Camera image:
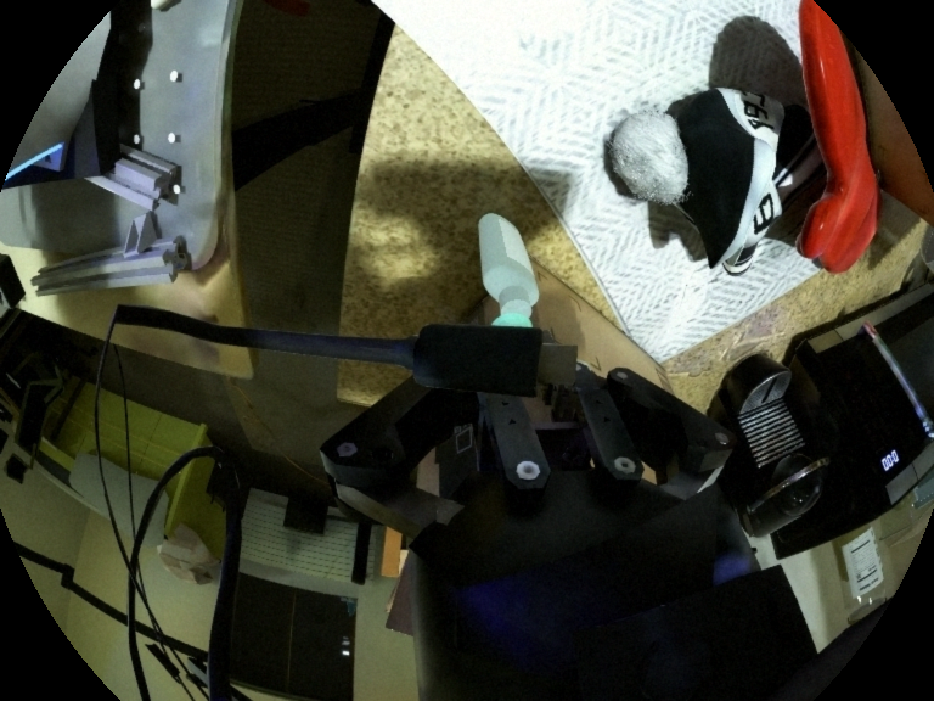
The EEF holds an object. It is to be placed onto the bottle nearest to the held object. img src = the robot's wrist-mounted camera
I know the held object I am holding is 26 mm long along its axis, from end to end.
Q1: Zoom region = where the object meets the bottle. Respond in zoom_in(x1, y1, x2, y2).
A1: zoom_in(440, 250, 570, 380)
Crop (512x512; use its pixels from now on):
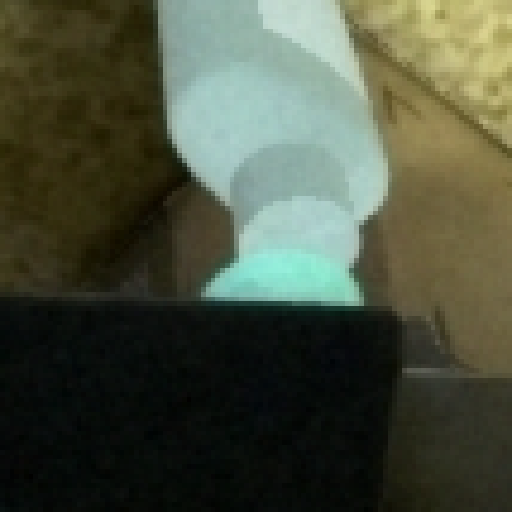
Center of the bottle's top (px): (299, 246)
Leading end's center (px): (279, 312)
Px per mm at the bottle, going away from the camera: 5.4
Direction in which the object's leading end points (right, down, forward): [-0.02, -0.73, 0.68]
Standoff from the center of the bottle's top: 12.7 mm
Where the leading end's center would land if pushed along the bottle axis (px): (269, 250)
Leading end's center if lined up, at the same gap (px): (310, 307)
